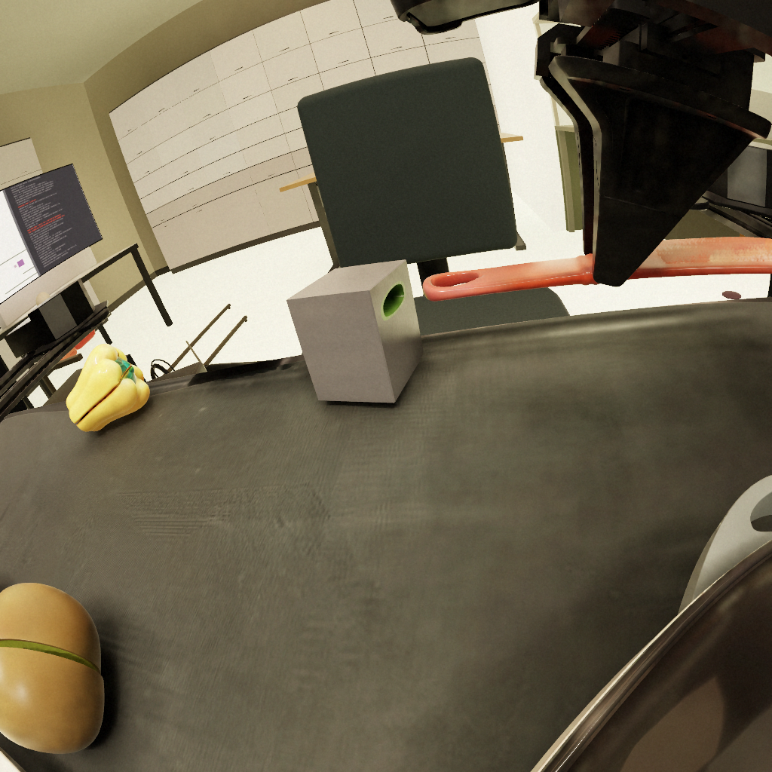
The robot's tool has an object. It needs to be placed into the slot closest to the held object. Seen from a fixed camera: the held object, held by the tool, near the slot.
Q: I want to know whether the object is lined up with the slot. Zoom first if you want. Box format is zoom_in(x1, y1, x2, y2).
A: zoom_in(350, 140, 680, 470)
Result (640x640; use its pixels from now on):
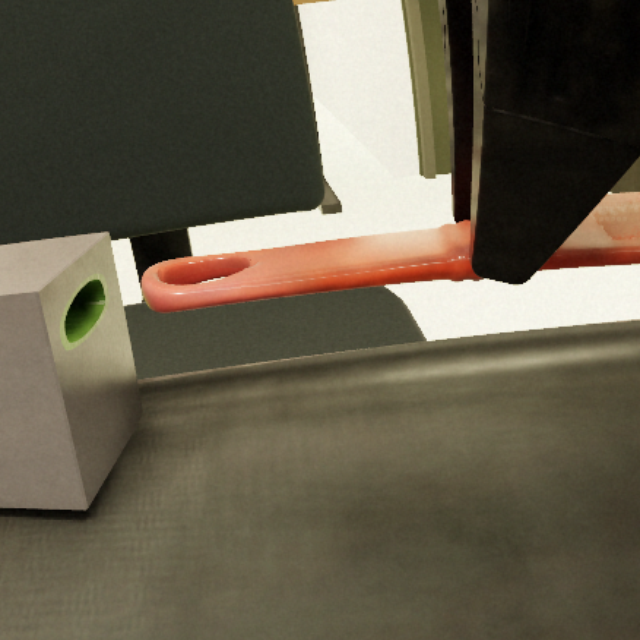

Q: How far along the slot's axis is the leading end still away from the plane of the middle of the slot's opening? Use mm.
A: 14.6 mm

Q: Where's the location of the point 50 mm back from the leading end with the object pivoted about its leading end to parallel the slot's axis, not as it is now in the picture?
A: [379, 277]

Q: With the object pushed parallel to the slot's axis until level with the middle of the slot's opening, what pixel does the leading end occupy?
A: [81, 294]

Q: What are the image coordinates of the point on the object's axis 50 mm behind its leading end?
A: [377, 255]

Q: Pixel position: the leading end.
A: [144, 289]

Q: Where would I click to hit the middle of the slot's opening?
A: [85, 309]

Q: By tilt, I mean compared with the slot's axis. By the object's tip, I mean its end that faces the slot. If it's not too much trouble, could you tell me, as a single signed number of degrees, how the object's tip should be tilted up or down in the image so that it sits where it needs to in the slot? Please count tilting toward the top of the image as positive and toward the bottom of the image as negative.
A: +5°

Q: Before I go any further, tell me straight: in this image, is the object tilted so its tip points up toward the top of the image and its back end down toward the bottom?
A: No

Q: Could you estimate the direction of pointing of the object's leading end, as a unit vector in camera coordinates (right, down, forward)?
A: [-0.91, 0.08, 0.41]

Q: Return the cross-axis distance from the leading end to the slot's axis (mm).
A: 3.8 mm
